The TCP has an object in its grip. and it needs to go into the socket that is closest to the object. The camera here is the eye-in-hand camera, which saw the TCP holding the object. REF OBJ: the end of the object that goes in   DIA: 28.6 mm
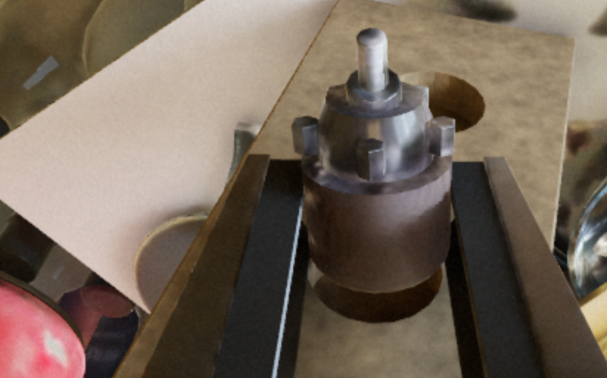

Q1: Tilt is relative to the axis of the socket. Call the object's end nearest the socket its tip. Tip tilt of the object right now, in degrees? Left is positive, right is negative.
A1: -5°
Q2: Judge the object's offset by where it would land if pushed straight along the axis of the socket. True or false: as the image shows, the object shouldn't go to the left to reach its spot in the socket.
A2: False
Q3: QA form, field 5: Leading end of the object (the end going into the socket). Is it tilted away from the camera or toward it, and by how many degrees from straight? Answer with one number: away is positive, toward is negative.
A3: -12°
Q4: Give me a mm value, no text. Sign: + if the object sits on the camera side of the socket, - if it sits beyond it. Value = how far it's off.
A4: 3
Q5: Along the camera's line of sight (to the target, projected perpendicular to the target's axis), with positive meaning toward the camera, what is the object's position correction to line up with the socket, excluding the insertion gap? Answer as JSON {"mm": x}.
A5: {"mm": -3}
